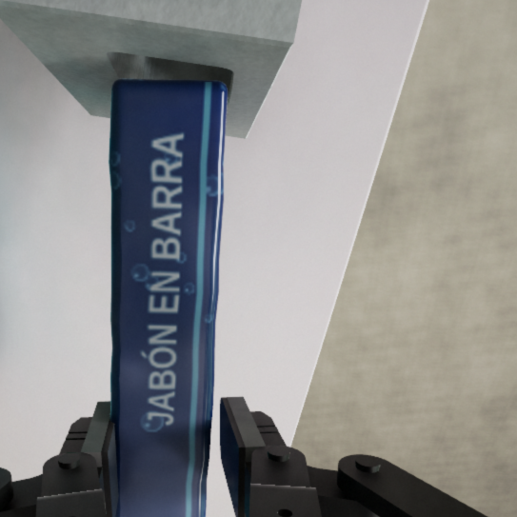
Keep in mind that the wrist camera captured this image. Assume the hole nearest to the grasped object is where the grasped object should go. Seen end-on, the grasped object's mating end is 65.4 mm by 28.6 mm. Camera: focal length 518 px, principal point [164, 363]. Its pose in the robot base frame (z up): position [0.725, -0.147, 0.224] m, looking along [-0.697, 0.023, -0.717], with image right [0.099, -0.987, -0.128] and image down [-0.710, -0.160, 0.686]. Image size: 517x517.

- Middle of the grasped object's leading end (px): [168, 105]
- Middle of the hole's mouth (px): [176, 97]
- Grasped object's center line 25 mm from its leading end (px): [166, 196]
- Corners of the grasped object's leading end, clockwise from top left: [111, 72], [228, 76], [205, 126], [128, 124]
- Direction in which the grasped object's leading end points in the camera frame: [0.03, -0.97, -0.26]
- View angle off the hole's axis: 78°
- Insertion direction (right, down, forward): [0.15, -0.96, -0.25]
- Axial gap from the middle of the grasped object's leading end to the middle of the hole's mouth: 2.7 mm
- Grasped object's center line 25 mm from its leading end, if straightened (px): [156, 195]
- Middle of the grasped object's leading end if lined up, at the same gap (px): [175, 107]
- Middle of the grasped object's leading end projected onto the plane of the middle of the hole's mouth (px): [170, 95]
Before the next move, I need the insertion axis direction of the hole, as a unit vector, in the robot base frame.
[0.87, 0.00, -0.49]
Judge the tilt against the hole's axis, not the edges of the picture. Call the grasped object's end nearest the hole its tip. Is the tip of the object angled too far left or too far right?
Too far left
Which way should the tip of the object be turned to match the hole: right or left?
Right
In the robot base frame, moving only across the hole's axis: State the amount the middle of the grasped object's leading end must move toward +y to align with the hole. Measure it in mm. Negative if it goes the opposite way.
-1.9
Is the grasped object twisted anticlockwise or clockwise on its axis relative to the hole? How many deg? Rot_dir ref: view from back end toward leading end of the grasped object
4° clockwise
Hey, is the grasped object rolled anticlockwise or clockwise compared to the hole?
Clockwise
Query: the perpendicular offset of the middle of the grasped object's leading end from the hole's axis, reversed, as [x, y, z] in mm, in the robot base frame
[-0.5, -1.9, -0.8]
